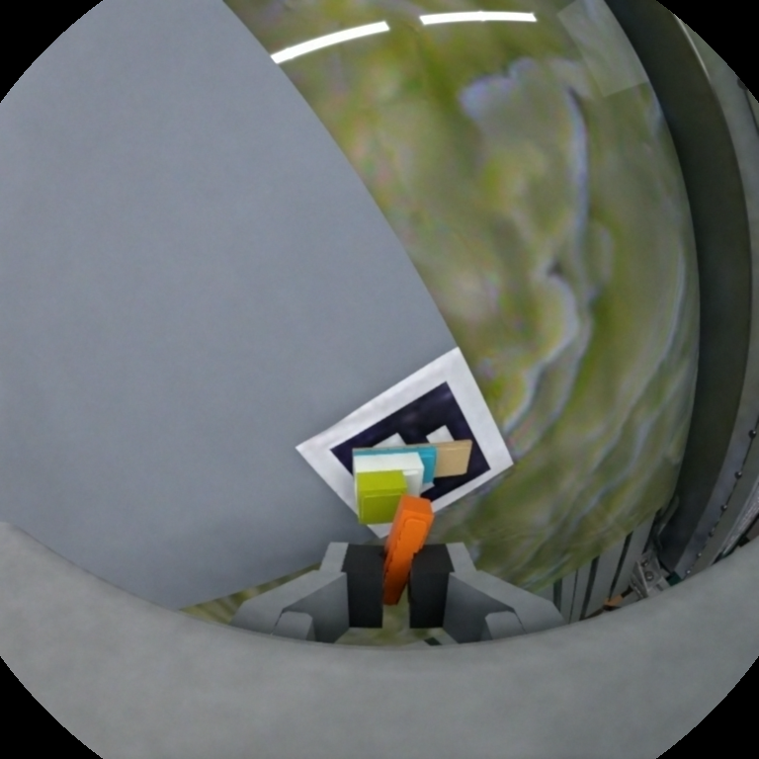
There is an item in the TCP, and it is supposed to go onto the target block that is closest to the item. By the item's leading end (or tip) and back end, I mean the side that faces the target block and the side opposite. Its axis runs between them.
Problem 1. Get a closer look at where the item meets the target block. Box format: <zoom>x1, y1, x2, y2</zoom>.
<zoom>280, 470, 460, 650</zoom>
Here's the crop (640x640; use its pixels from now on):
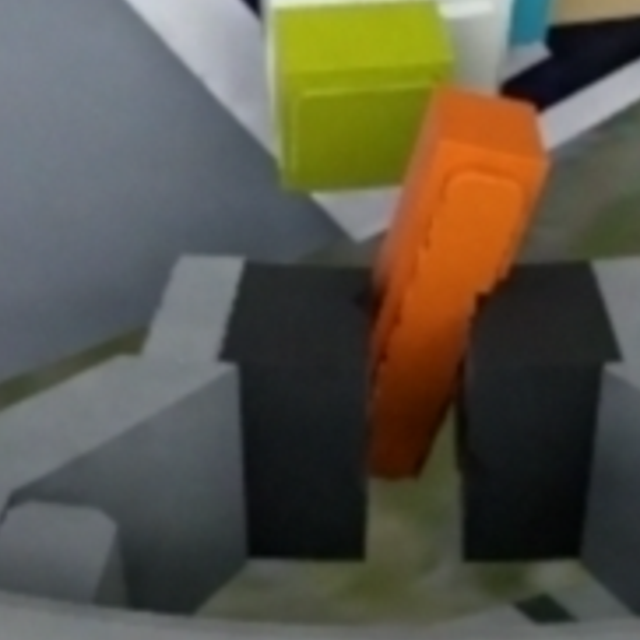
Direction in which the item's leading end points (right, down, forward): [0.04, -0.08, 1.00]

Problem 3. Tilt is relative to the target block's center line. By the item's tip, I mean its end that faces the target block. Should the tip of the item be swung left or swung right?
It should be swung left.

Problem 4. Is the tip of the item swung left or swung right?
It's swung right.

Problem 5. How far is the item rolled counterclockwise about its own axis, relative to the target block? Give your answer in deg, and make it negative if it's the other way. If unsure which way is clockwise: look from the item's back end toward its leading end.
-14
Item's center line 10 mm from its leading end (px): [429, 332]
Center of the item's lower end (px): [427, 260]
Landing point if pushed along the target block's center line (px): [394, 124]
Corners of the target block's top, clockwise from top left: [293, 92], [449, 81], [438, 186], [294, 197]
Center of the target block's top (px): [369, 142]

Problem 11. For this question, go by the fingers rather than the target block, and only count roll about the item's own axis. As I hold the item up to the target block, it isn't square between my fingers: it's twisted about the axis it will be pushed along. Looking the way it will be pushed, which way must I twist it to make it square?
Counterclockwise

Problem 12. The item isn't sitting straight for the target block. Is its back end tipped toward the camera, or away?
Toward

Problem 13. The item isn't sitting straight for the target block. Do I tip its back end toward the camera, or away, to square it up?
Away
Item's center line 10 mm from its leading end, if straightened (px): [451, 357]

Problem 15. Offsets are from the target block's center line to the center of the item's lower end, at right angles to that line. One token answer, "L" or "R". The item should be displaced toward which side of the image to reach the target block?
L

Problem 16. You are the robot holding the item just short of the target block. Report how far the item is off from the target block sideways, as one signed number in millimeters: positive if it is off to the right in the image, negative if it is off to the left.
+2.6 mm
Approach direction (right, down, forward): [-0.13, -0.37, 0.92]
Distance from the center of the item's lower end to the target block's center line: 3.0 mm
